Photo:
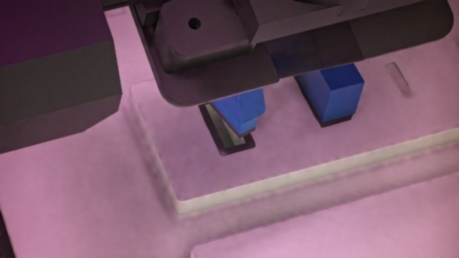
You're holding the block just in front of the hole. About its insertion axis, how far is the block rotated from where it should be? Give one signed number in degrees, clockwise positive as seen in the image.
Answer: -15°
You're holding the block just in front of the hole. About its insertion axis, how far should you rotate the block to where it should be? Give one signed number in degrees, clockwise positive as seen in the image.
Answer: +15°
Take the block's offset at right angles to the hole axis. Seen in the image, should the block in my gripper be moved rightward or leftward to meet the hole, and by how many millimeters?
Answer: Leftward, 1.5 mm
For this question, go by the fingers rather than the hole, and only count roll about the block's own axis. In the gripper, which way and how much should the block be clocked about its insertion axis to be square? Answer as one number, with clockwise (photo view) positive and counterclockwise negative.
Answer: 13°
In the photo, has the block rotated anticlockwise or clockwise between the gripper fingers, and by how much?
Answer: It has rotated 13° anticlockwise between the fingers.
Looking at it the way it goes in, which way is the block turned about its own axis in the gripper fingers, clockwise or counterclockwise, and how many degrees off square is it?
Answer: 13° counterclockwise
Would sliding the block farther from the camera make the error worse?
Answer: Yes
